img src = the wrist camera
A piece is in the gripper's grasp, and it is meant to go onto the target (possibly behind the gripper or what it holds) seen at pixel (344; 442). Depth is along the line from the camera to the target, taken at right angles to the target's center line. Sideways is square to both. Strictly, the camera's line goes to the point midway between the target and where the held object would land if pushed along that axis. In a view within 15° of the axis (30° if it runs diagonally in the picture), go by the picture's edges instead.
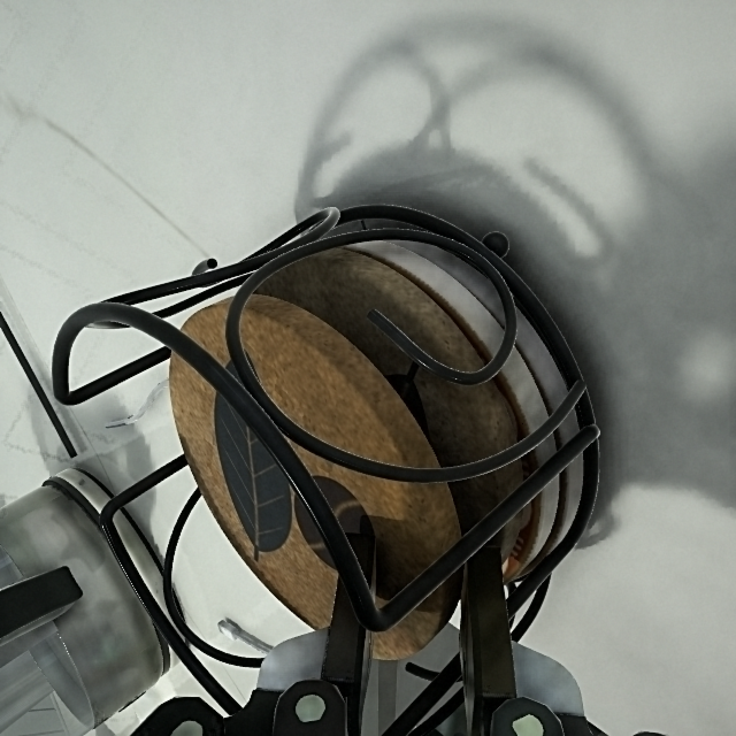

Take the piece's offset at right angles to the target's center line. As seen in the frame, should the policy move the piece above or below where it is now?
Above
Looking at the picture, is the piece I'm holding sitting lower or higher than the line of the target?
lower
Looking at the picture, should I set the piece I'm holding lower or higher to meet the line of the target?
higher
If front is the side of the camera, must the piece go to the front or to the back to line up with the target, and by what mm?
To the front, 6 mm.
